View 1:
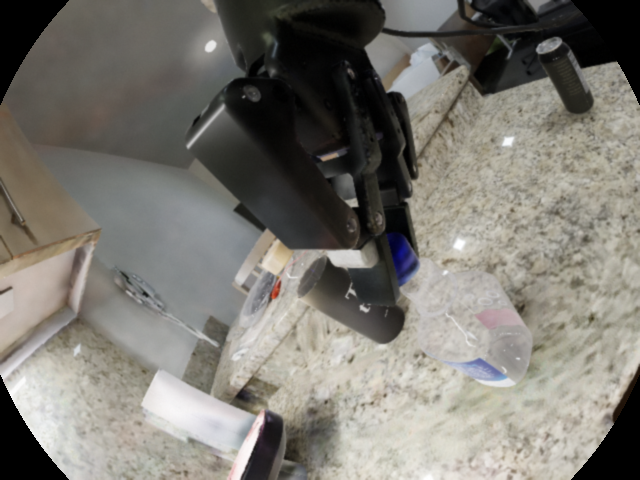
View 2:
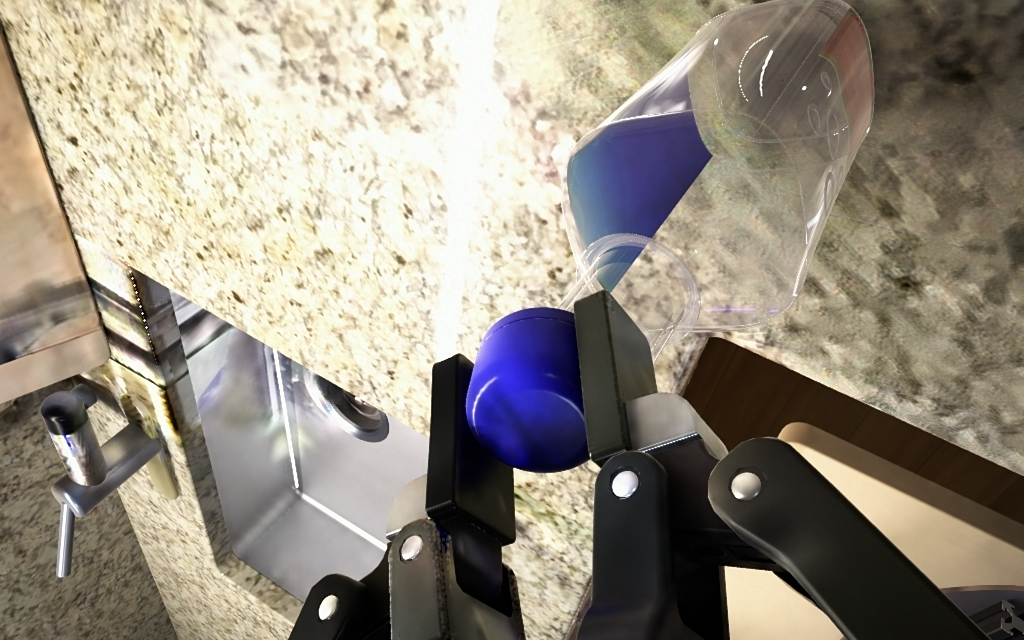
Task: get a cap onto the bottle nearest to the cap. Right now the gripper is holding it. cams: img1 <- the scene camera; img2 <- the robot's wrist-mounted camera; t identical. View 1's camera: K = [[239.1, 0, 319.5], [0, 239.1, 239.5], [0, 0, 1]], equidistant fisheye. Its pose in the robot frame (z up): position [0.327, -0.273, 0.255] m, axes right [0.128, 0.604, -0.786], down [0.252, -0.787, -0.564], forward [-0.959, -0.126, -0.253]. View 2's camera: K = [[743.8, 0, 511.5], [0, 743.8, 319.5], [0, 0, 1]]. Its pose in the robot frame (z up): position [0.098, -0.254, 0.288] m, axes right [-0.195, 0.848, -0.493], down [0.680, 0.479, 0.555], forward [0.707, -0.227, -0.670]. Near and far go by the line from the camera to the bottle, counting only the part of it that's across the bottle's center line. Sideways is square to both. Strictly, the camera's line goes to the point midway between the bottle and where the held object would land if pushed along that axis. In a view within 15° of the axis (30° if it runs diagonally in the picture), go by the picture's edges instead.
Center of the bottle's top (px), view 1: x=416, y=276
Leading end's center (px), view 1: x=395, y=275
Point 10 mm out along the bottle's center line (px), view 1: x=405, y=267
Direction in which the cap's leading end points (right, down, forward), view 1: [0.55, 0.83, 0.10]
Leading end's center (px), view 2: x=547, y=365
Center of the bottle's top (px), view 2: x=600, y=342
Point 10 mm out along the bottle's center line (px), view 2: x=581, y=368
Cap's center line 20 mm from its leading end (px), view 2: x=536, y=426
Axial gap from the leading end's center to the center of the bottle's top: 13 mm
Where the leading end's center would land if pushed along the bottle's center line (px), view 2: x=572, y=332
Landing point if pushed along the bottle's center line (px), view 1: x=409, y=286

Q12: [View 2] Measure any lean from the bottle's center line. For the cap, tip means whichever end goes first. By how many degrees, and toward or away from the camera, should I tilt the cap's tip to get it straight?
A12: 15 degrees, toward the camera.

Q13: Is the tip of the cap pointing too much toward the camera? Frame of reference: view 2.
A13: No

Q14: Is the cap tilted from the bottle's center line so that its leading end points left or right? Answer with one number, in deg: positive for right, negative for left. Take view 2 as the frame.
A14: -17

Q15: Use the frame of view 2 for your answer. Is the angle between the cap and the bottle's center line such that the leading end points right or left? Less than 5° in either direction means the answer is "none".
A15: Left

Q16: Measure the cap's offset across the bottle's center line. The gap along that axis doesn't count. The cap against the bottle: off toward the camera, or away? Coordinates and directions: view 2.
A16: away

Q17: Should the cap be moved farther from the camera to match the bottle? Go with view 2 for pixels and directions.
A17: No
